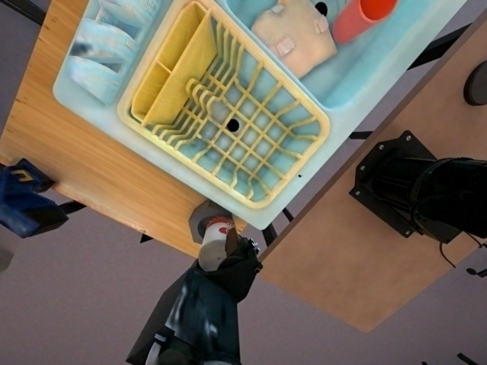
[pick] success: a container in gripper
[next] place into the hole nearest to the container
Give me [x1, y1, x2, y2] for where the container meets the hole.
[170, 190, 280, 300]
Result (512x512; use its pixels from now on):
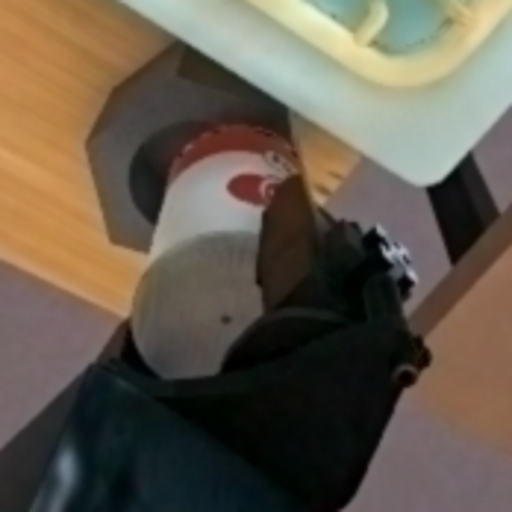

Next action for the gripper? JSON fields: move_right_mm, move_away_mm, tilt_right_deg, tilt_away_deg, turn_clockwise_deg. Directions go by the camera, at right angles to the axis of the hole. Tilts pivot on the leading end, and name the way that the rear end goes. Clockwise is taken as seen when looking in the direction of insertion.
{"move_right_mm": -13.9, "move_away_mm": 9.3, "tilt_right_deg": 0, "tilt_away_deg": 4, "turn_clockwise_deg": 0}

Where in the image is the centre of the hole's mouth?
(197,181)

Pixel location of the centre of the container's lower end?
(238,189)

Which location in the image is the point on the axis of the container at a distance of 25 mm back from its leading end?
(234,236)

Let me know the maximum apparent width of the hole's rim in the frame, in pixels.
137

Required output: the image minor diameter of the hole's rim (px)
118

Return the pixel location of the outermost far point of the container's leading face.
(228,252)

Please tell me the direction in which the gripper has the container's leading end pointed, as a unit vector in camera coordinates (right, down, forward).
[-0.10, -0.22, 0.97]

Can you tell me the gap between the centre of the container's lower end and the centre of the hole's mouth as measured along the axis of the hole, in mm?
16

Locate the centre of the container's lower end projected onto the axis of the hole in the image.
(192,210)

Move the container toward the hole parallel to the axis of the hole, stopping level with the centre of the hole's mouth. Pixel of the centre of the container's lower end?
(241,162)
